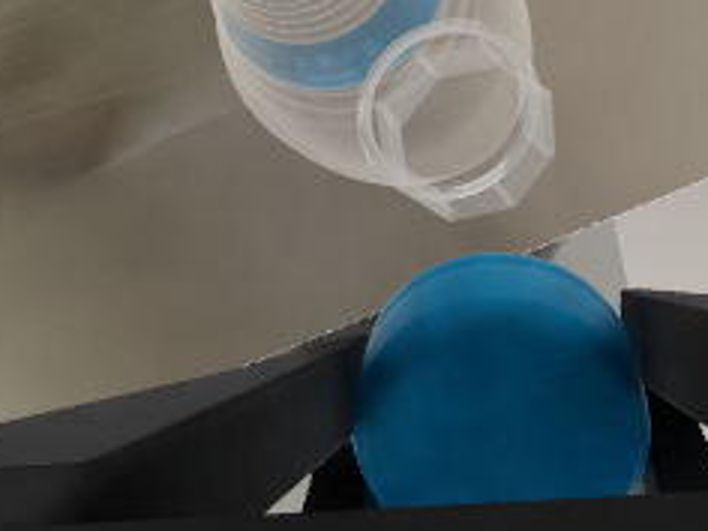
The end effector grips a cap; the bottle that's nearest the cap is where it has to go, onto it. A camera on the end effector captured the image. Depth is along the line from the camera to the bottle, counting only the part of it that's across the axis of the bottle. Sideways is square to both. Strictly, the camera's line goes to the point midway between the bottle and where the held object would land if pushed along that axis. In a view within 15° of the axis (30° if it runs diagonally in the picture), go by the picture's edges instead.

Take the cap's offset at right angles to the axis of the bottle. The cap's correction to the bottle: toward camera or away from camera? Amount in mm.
Toward camera, 7 mm.

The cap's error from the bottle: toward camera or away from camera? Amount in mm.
Away from camera, 7 mm.

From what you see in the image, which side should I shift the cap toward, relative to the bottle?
The right

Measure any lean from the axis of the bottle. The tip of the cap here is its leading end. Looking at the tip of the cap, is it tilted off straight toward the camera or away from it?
Away

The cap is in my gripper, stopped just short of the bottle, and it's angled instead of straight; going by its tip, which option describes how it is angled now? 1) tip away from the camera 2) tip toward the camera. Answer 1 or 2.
1

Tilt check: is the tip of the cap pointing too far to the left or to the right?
right

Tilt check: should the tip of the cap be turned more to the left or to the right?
left

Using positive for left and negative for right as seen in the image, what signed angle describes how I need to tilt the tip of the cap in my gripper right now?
12°
